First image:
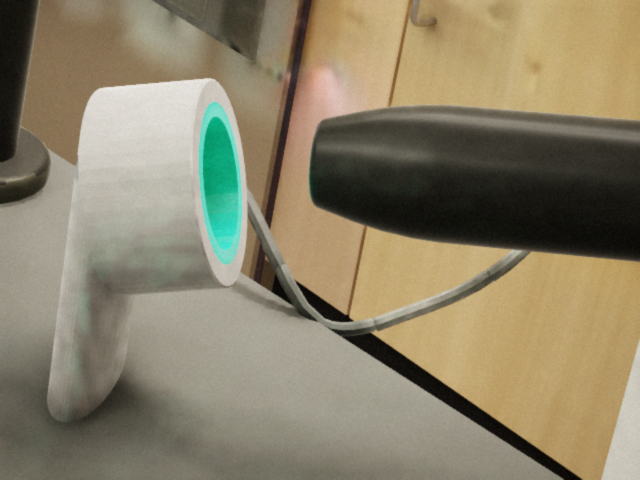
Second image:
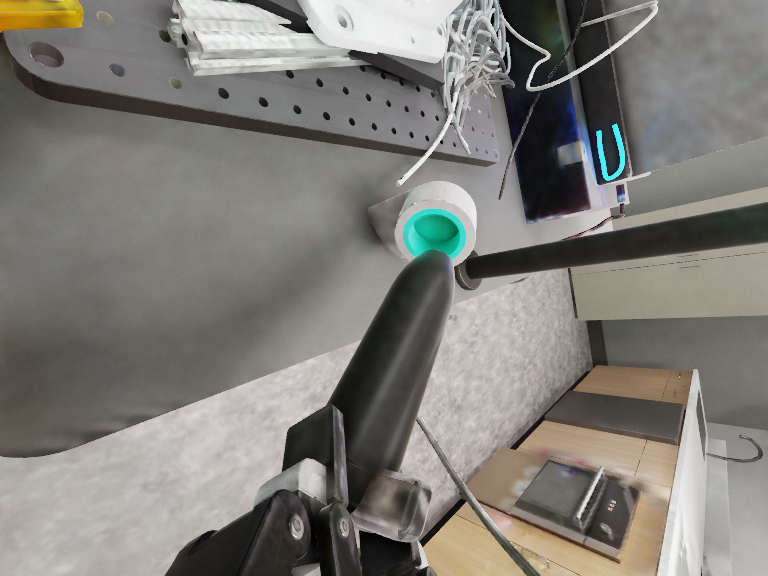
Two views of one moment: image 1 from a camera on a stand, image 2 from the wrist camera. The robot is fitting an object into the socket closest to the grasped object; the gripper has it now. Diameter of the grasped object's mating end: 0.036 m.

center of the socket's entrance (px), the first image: (221, 183)
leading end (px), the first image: (315, 162)
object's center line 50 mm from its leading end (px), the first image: (491, 177)
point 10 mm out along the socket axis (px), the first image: (255, 180)
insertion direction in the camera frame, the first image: [-0.97, 0.07, 0.22]
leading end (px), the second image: (435, 263)
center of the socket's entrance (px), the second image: (433, 237)
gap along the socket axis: 26.9 mm
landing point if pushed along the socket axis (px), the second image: (439, 242)
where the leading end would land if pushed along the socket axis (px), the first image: (224, 169)

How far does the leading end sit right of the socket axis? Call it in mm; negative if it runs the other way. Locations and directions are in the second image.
+4.8

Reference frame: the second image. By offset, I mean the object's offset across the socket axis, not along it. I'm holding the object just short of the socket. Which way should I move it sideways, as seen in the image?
Left.

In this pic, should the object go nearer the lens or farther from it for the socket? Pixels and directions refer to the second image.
Nearer

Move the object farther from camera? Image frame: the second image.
No

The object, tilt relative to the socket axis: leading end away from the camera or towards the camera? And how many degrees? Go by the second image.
towards, 5°

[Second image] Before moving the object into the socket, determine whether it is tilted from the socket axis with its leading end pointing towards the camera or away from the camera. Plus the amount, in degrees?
towards, 5°

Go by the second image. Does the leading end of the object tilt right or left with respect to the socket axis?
right
